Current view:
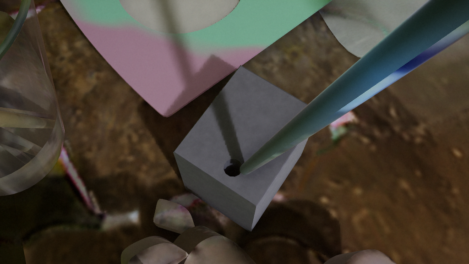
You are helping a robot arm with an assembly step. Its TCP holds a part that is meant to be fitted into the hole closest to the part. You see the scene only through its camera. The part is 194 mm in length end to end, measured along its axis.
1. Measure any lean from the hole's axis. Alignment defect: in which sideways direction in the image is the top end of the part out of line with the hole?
Right
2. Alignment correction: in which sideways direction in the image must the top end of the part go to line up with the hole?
Left
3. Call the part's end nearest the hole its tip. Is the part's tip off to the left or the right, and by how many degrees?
The left, 17°
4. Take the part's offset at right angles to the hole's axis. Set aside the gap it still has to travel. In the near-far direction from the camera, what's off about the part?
It's too near the camera.
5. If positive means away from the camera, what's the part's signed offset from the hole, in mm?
-1.6 mm
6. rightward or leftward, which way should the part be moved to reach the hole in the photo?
leftward
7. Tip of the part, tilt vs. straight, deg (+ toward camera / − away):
-3°
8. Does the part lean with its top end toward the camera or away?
toward
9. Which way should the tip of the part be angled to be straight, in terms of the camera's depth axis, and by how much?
Toward the camera, 3°
